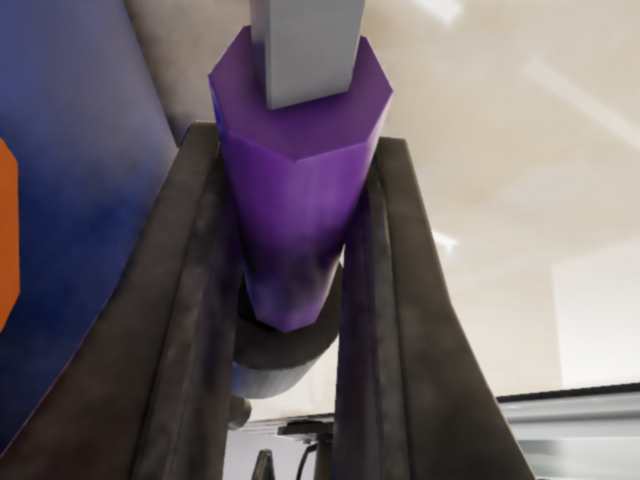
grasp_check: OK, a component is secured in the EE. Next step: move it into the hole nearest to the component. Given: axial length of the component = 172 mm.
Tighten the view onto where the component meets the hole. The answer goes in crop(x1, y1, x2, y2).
crop(170, 180, 420, 430)
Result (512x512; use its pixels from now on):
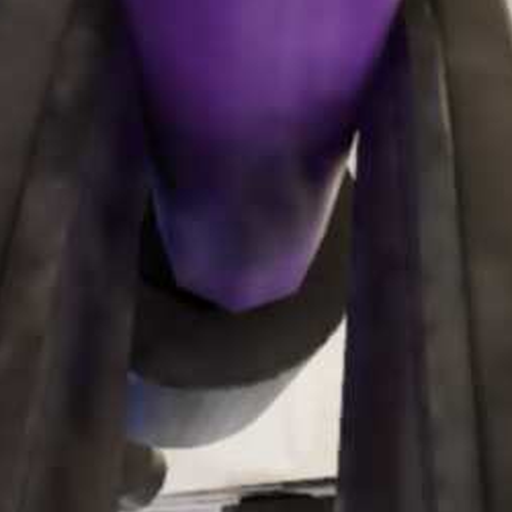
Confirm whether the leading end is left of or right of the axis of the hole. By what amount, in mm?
3.0 mm right
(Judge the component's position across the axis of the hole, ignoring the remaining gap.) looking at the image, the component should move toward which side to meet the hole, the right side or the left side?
the left side
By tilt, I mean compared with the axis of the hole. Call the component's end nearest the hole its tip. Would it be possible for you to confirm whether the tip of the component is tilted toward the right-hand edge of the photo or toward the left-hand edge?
It is tilted toward the right-hand edge.
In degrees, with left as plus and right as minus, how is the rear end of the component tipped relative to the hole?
+5°
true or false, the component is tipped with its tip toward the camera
false
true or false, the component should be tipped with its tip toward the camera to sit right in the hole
true
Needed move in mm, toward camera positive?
-1.2 mm
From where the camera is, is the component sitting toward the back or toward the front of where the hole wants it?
front
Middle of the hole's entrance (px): [210, 224]
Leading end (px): [241, 232]
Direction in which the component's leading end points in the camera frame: [-0.08, 0.38, 0.92]
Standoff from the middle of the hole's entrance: 4.3 mm
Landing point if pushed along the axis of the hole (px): [235, 246]
